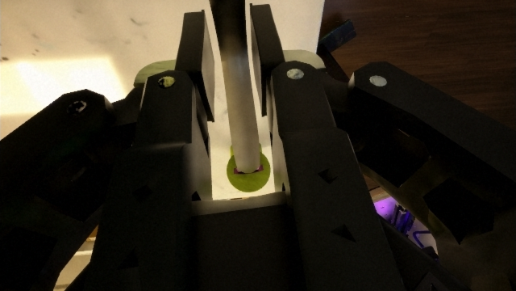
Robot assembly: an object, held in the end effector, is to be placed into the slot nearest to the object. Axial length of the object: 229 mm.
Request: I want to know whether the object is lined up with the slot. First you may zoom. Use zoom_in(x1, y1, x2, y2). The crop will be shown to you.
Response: zoom_in(190, 100, 290, 200)
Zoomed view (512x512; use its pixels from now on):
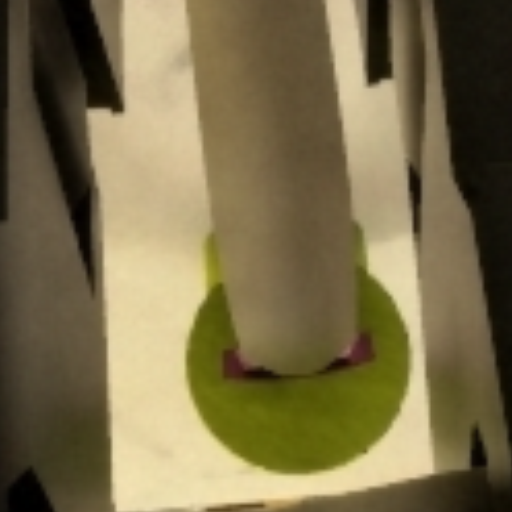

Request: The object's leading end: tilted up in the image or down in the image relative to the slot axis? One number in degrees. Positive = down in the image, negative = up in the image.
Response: 25.5

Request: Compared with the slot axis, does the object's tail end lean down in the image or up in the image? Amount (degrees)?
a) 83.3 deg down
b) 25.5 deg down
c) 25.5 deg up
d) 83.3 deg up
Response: c

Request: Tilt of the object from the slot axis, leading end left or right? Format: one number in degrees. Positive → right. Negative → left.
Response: 4.2

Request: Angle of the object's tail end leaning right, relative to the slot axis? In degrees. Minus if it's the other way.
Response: -4.2
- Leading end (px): (301, 368)
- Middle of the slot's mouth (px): (298, 359)
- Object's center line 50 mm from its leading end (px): (272, 142)
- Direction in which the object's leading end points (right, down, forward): [0.04, 0.60, 0.80]
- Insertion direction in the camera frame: [-0.04, 0.19, 0.98]

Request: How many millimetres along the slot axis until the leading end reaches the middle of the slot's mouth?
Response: Unclear when looking along the axis: about 0 to 17 mm. A side view would settle it.
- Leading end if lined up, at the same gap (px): (298, 356)
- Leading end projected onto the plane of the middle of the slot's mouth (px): (301, 370)
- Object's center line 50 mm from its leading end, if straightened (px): (303, 328)
